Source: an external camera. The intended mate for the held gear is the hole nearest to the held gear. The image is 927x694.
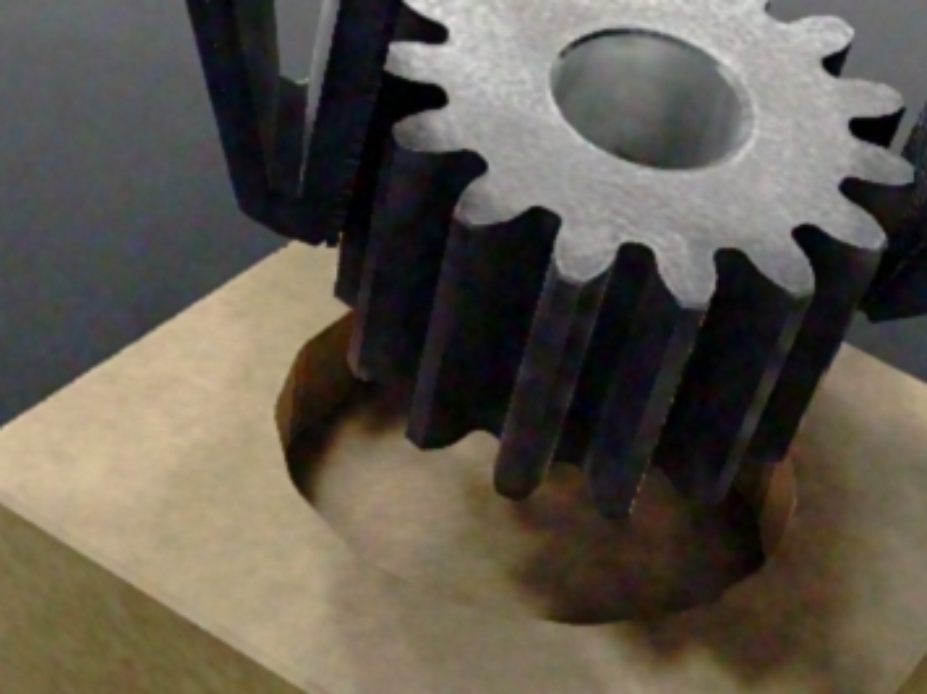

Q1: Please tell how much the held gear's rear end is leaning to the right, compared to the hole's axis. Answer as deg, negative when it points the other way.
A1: 3
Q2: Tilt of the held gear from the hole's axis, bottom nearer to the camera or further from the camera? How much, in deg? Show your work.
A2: Bottom at (581, 322)
20 mm back along its center line: (635, 146)
If it were straight, that would be at (625, 117)
The difference has a component of 22.8 px nearer to the camera
At about 6.64 px/mm, that's 22.8 / 6.64 = 3.4 mm
Its rear end leans asin(3.4 / 20) = 10° that way, so its bottom points further from the camera
Answer: 10° further
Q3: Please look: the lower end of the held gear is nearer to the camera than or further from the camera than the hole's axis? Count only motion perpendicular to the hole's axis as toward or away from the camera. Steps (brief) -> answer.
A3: Bottom at (581, 322), hole at (540, 436)
Gap along the axis ≈ 6.2 mm
Pushed straight in, it lands at (568, 379)
Its miss has a component of 61.6 px further from the camera
Scale that way ≈ 7.2 px/mm
Offset = 61.6 / 7.2 = 8.6 mm
Answer: Further
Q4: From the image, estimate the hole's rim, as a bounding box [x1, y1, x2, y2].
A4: [275, 279, 793, 622]
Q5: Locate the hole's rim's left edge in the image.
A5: (281, 380)
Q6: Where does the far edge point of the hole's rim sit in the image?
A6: (573, 288)
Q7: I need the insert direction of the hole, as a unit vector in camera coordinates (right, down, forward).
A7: [-0.17, 0.70, 0.70]
